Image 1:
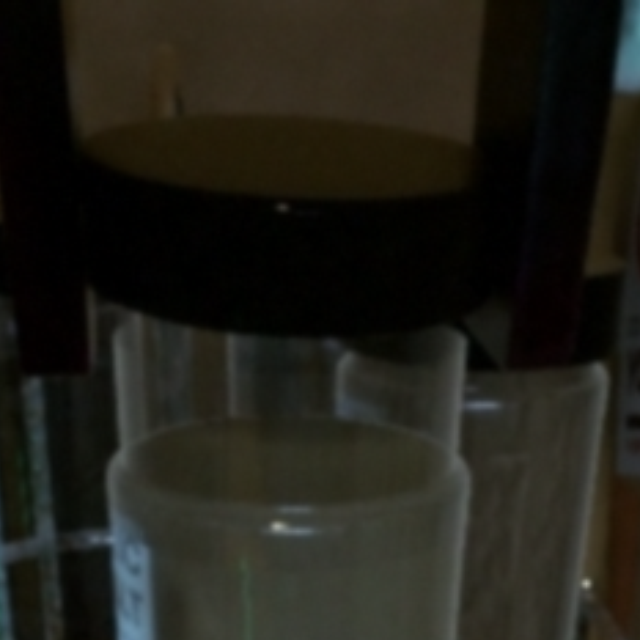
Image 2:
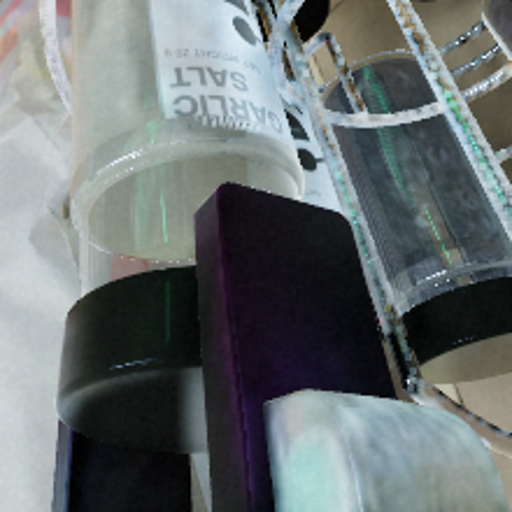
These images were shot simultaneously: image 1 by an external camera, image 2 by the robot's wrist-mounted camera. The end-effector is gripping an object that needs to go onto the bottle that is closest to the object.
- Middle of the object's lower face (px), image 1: [287, 272]
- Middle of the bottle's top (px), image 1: [288, 454]
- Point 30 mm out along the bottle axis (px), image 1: [290, 178]
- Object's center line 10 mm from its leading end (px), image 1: [291, 175]
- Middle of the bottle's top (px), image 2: [190, 214]
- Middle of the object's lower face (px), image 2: [208, 330]
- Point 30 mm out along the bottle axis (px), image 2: [216, 396]
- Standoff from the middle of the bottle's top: 20.5 mm
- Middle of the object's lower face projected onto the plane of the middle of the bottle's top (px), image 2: [191, 214]
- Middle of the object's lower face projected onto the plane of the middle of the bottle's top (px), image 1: [286, 454]

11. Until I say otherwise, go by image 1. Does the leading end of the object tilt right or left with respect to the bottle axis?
Left

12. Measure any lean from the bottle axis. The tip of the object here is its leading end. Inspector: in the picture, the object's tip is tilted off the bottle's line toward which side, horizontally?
Left

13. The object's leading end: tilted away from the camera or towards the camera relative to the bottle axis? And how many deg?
7.1 degrees away

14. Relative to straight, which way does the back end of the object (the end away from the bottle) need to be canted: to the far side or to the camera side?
Far side

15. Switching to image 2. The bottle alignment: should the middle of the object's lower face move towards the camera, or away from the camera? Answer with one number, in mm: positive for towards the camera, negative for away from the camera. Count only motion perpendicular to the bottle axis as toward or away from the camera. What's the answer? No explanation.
-0.1
